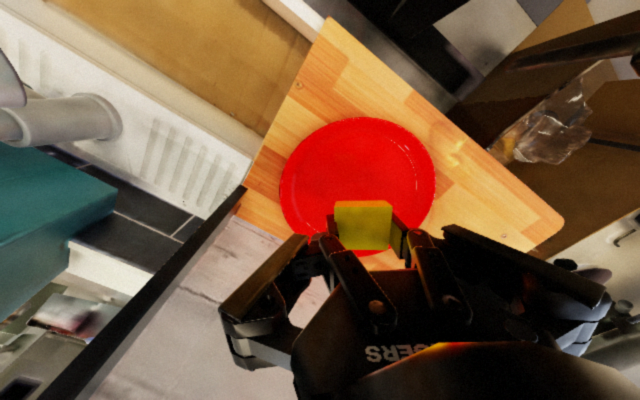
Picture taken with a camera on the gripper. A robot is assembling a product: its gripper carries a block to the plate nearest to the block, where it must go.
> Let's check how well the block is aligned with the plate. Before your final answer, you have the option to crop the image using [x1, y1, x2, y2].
[160, 0, 510, 350]
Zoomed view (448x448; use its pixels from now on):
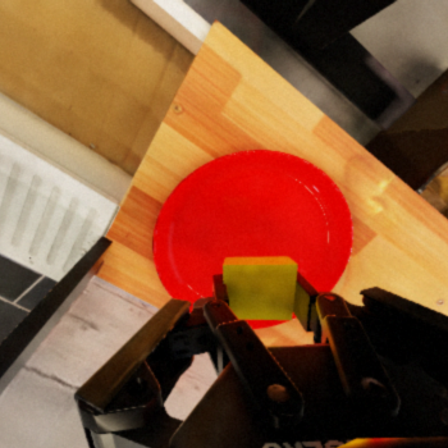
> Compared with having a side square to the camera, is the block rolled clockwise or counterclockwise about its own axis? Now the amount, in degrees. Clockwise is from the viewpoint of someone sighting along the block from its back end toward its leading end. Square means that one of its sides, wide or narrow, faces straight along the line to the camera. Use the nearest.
Clockwise, 6°
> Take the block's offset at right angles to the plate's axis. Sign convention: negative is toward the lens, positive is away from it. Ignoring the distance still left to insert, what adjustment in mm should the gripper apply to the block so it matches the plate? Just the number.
14.4
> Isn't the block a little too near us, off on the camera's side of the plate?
Yes
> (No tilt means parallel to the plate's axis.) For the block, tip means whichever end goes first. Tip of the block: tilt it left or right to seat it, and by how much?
Left by 5°
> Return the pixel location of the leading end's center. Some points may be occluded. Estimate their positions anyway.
(256, 281)
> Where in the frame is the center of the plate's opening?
(250, 255)
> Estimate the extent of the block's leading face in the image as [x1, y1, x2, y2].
[225, 255, 288, 304]
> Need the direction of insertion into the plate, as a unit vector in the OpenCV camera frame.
[0.03, -0.46, 0.89]
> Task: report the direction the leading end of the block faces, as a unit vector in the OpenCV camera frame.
[0.12, -0.47, 0.87]
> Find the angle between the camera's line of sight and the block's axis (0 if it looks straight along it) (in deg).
34°
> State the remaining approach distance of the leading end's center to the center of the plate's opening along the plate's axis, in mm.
Can't tell exactly from this far: roughly 50 to 76 mm. A closer look would help.
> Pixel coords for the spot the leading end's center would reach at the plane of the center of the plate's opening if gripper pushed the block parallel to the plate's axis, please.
(245, 242)
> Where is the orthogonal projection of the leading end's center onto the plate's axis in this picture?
(262, 297)
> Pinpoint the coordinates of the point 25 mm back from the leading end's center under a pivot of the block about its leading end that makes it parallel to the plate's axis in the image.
(262, 304)
